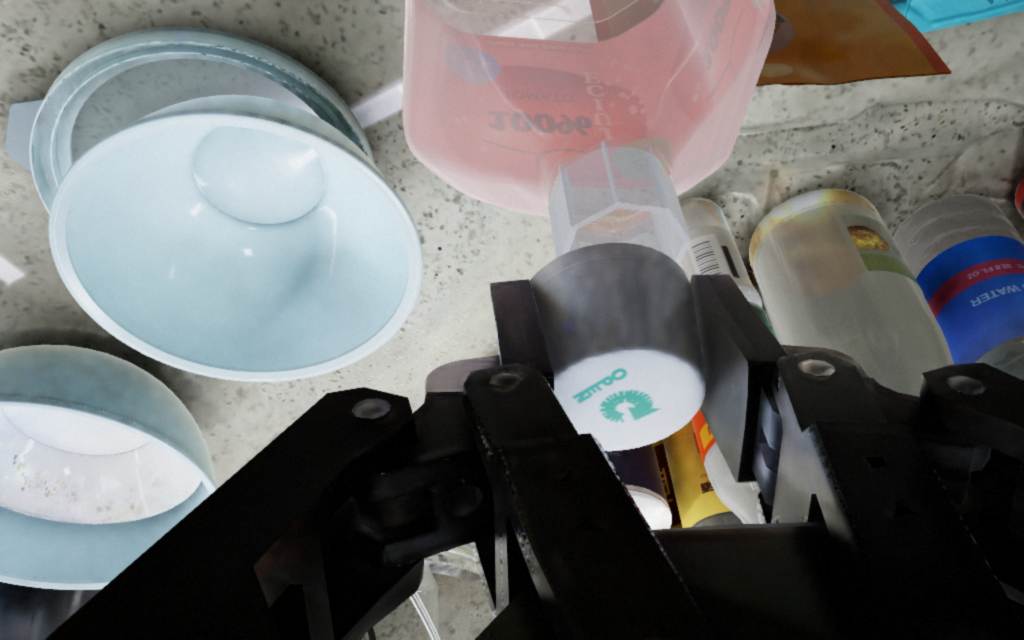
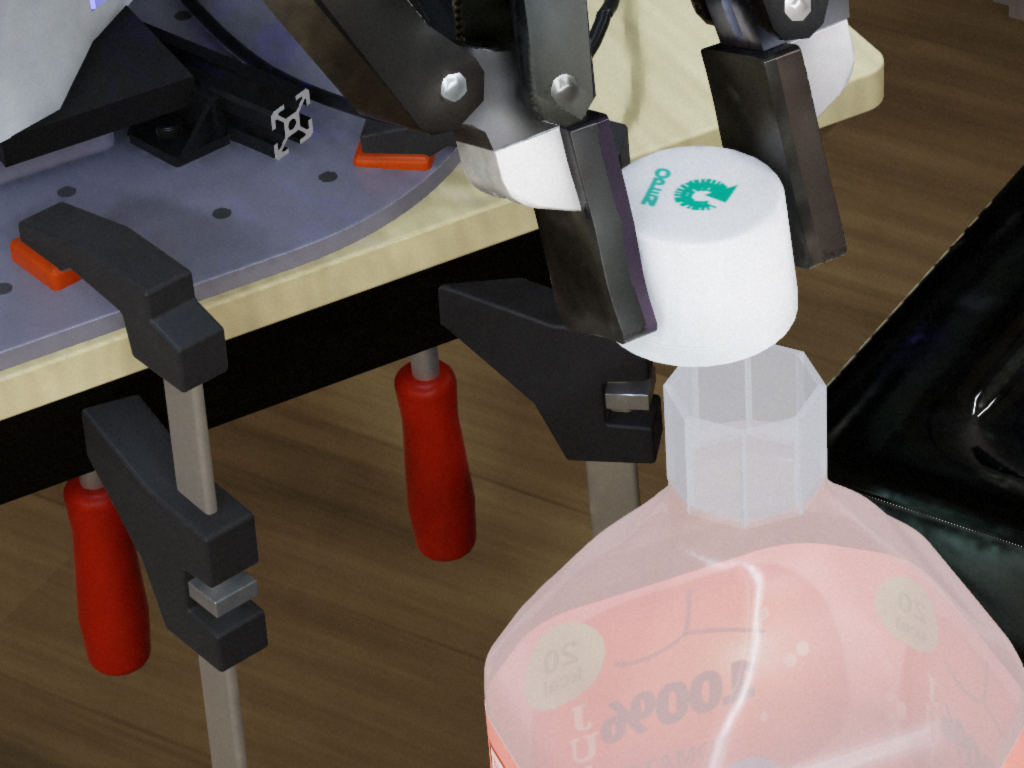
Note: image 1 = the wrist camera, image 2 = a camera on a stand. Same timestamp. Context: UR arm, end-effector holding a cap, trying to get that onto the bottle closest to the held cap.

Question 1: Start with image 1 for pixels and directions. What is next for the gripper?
Move the cap 5.9 mm to the right and 4.2 mm away from the viewer. Then slide it straight on.
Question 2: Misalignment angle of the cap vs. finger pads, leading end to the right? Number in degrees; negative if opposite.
0
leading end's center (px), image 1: [604, 305]
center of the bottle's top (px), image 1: [623, 253]
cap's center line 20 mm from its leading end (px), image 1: [619, 388]
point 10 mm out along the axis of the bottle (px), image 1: [631, 287]
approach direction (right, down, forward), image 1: [-0.08, -0.72, 0.69]
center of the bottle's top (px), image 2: [744, 385]
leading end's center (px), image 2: [699, 308]
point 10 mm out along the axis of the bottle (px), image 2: [743, 337]
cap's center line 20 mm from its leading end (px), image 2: [695, 210]
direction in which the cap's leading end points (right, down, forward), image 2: [0.06, 0.79, 0.61]
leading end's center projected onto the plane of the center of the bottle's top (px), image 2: [702, 391]
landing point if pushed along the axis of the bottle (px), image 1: [591, 245]
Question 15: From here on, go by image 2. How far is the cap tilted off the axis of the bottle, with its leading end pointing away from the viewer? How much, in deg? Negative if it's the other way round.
1
